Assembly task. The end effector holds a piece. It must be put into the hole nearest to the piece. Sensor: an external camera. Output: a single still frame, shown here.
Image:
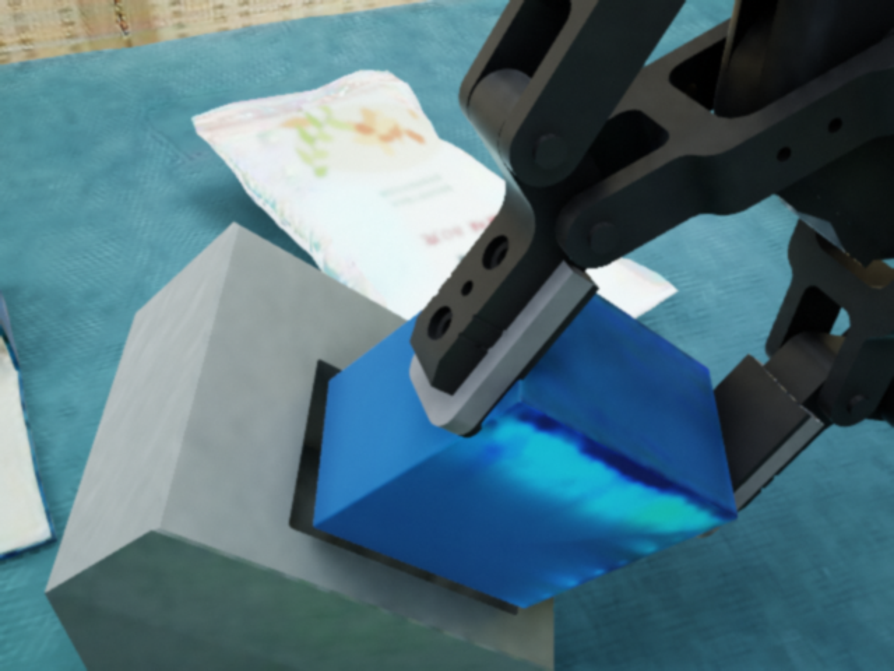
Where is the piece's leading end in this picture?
[428, 497]

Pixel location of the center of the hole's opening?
[420, 490]

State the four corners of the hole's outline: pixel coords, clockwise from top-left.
[318, 358], [522, 461], [518, 616], [288, 527]

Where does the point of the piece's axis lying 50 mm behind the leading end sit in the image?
[584, 410]

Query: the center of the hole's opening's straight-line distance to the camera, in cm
23.2 cm

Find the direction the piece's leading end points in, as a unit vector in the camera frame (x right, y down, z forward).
[-0.66, 0.46, 0.59]

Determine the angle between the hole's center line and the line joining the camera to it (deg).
45°

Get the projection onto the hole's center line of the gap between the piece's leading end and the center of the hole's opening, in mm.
2.8 mm

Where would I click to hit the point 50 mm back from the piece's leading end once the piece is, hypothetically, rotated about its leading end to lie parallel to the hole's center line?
[585, 425]

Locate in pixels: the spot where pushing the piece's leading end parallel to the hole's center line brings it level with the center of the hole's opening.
[421, 500]

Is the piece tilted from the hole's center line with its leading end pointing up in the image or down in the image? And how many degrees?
Down, 3°

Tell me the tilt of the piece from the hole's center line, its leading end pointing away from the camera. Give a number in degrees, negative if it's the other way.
-2

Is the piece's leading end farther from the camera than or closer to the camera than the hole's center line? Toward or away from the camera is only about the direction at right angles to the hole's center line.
Closer

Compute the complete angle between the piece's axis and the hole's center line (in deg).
4°

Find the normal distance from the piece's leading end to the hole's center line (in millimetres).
2.6 mm
